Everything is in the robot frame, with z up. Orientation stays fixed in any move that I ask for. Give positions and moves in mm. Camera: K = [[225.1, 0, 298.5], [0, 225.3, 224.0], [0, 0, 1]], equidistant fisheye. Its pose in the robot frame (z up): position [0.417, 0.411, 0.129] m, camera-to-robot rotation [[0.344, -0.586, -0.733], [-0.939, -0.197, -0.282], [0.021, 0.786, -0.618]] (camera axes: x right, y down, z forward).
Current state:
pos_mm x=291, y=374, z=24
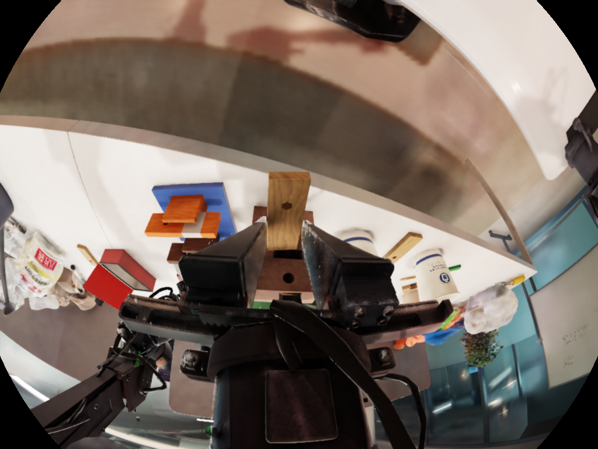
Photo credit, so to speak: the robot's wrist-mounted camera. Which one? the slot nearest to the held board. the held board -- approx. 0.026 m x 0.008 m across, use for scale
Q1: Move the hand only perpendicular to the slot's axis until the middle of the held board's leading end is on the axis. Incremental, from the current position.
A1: x=1, y=-8, z=-1

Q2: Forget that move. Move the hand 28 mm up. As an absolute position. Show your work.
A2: Now at x=291, y=374, z=24
Move by x=0, y=0, z=28
x: 291 + 0 = 291
y: 374 + 0 = 374
z: 24 + 28 = 52
Final answer: x=291, y=374, z=52
